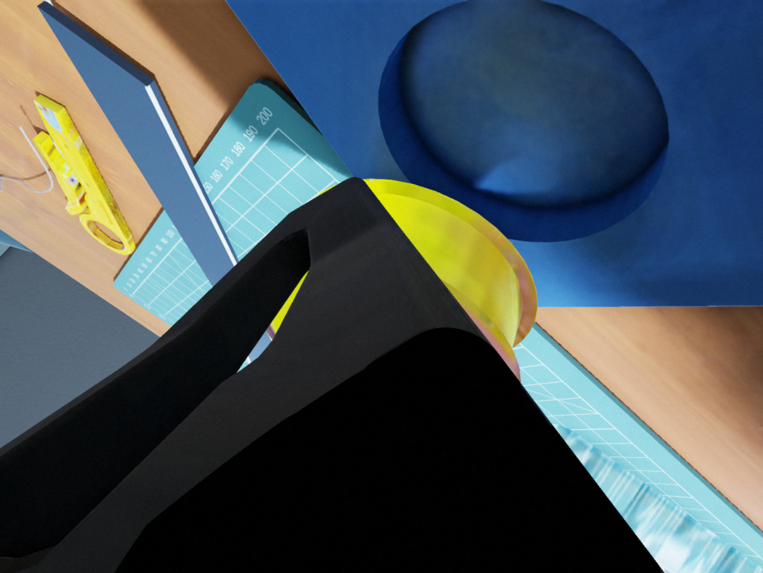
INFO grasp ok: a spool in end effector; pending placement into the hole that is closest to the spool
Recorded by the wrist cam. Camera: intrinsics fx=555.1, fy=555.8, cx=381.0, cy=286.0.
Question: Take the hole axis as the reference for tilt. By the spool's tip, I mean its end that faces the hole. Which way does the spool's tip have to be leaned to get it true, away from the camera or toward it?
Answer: Toward
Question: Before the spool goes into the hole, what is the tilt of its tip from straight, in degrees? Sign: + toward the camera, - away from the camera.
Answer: -5°
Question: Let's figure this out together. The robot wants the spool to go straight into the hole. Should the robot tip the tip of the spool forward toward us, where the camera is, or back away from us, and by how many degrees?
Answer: Forward toward us, 5 degrees.
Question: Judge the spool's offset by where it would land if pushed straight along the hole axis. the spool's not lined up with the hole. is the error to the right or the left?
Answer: to the left
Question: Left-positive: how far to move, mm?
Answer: -5 mm
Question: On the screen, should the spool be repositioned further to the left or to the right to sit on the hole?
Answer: It should be repositioned further to the right.
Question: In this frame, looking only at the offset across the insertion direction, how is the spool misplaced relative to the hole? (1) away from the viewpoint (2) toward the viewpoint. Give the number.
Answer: 1
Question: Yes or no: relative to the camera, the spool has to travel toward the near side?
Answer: Yes
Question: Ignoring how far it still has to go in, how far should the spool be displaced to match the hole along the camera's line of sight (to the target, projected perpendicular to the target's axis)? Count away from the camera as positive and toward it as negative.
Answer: -22 mm
